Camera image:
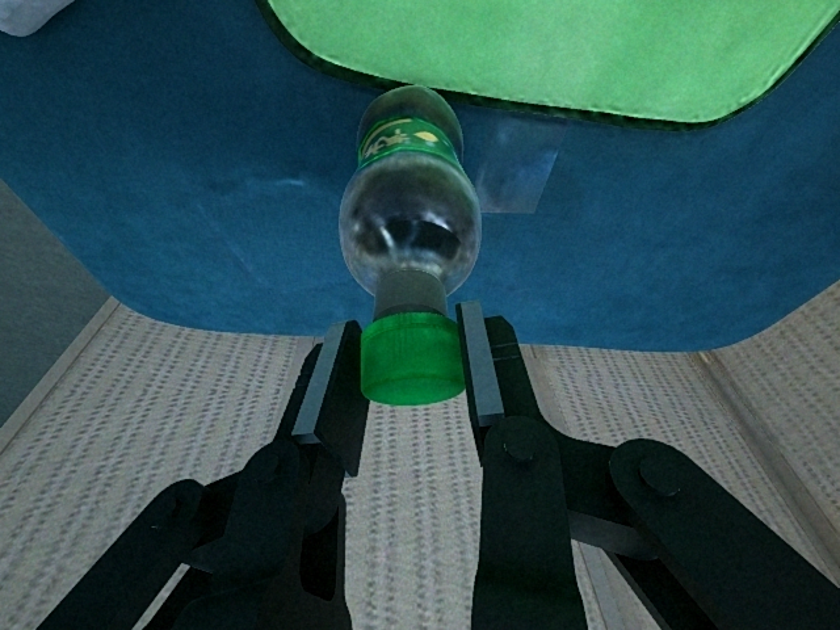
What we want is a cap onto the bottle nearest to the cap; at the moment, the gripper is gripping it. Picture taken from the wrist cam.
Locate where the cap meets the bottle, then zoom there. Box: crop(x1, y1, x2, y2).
crop(340, 230, 510, 400)
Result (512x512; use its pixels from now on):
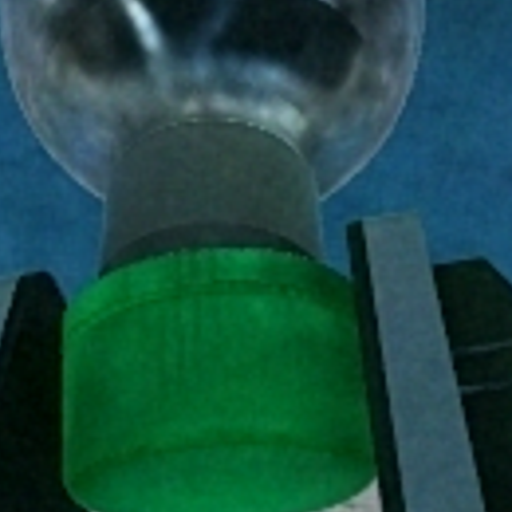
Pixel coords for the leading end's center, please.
(215,320)
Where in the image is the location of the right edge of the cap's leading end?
(364,313)
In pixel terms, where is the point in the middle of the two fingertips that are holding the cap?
(212,357)
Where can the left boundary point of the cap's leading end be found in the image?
(63,327)
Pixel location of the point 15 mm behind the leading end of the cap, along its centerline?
(223,464)
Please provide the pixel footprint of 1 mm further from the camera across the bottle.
5.5
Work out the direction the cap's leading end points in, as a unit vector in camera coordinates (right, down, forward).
[-0.06, -0.87, 0.49]
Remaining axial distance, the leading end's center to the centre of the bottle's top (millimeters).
6.9 mm
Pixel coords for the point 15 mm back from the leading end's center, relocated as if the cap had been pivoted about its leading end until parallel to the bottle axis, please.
(215,453)
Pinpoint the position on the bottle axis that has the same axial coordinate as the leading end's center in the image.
(212,351)
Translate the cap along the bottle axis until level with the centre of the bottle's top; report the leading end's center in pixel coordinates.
(215,268)
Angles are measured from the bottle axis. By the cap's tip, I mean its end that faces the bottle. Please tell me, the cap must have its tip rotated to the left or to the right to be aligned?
To the right.
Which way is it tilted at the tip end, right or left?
left
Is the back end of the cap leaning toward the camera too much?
No
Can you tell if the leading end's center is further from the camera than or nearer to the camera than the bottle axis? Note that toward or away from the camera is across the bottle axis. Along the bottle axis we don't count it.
Nearer
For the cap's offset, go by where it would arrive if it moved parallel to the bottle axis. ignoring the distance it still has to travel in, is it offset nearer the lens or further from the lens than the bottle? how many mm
nearer the lens, 5.4 mm
